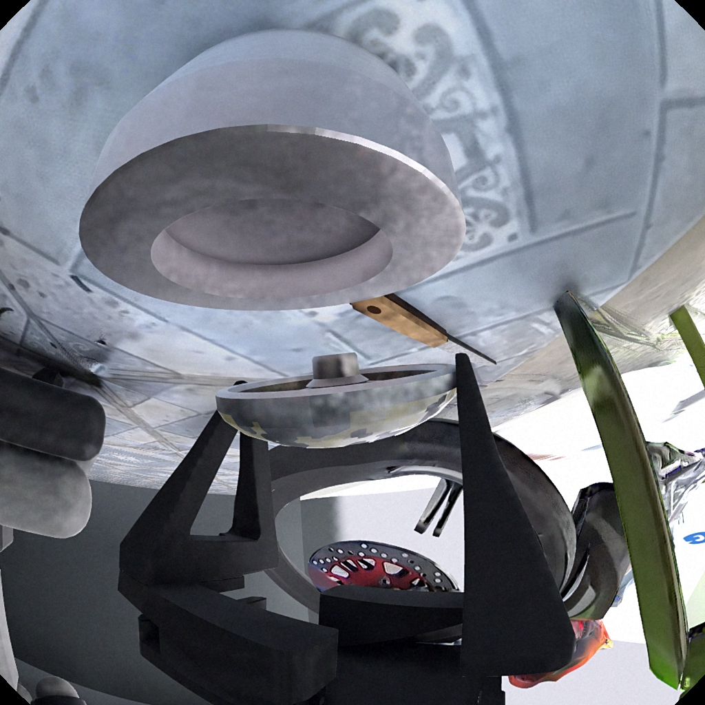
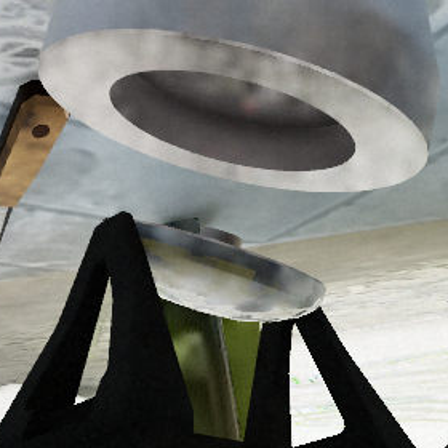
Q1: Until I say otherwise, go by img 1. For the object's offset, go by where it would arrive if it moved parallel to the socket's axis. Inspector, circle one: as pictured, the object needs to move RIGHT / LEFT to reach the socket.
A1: Left

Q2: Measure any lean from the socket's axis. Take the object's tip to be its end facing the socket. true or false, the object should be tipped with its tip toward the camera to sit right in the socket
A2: false

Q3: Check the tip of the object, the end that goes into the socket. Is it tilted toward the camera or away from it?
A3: Toward the camera

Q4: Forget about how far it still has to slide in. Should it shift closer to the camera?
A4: Yes

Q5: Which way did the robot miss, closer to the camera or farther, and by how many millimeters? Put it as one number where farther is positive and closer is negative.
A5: +2 mm

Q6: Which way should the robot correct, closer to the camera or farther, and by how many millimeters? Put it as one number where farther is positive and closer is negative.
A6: -2 mm

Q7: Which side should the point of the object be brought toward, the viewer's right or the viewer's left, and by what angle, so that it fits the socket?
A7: The viewer's right, 4°
